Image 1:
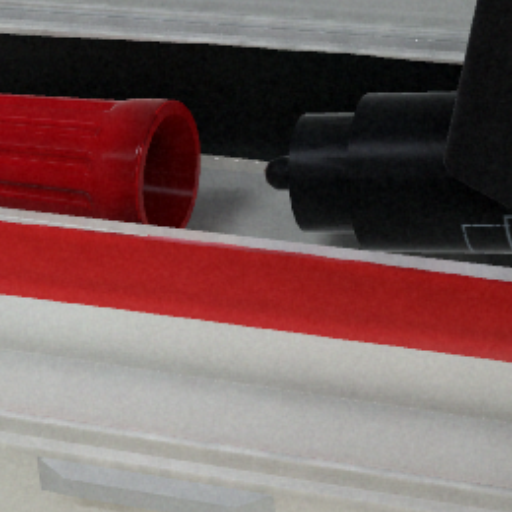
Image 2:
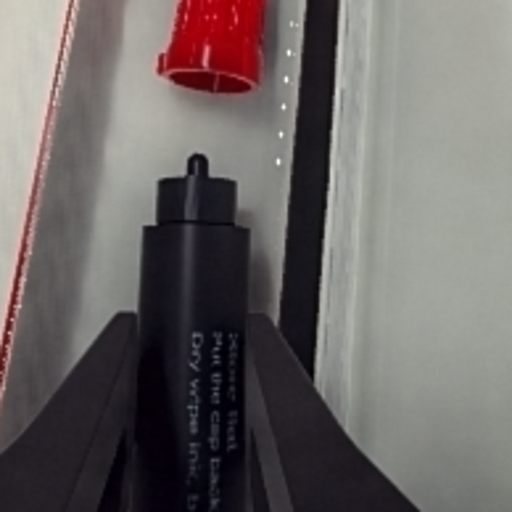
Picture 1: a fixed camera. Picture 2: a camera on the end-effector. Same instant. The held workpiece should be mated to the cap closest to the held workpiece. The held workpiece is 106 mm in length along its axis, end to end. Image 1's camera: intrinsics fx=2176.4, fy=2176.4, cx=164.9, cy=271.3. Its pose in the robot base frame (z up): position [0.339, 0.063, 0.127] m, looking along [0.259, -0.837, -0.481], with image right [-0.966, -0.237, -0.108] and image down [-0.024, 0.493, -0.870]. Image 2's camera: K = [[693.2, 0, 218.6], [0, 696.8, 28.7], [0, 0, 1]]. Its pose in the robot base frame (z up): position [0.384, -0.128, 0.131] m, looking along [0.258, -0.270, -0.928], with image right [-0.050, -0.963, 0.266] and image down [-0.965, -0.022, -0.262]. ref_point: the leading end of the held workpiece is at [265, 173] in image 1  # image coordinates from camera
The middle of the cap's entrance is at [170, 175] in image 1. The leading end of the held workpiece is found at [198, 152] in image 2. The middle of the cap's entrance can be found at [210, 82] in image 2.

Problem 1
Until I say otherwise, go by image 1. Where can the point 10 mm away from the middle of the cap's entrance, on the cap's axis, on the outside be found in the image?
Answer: [246, 184]

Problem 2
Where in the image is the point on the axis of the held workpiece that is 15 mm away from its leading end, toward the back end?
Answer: [390, 173]

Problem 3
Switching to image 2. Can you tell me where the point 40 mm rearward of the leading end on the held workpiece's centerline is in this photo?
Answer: [190, 416]

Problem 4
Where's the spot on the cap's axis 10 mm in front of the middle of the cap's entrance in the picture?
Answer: [202, 137]

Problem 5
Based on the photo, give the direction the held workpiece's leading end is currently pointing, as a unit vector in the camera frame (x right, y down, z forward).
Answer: [0.02, -0.94, 0.34]

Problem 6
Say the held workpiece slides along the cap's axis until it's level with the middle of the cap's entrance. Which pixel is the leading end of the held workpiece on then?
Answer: [208, 79]

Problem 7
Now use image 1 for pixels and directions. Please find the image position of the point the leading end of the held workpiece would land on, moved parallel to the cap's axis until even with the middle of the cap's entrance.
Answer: [165, 163]

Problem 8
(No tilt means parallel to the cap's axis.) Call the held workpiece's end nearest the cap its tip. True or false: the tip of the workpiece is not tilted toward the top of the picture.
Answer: True

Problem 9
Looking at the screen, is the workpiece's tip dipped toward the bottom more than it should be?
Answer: Yes

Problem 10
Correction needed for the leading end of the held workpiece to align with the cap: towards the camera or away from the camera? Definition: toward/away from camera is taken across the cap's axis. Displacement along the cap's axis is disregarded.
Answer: Away

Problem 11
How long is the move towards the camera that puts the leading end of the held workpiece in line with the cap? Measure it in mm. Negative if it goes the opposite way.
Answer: -1.9

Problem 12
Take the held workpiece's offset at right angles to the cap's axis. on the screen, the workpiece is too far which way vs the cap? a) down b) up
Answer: b

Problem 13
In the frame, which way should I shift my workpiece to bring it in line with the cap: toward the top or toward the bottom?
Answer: bottom

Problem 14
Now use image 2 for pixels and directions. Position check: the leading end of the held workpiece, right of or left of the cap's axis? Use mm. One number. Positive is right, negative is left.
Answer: -0.4

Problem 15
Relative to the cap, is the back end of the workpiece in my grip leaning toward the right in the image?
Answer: Yes

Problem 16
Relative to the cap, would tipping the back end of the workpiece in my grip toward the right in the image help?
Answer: No
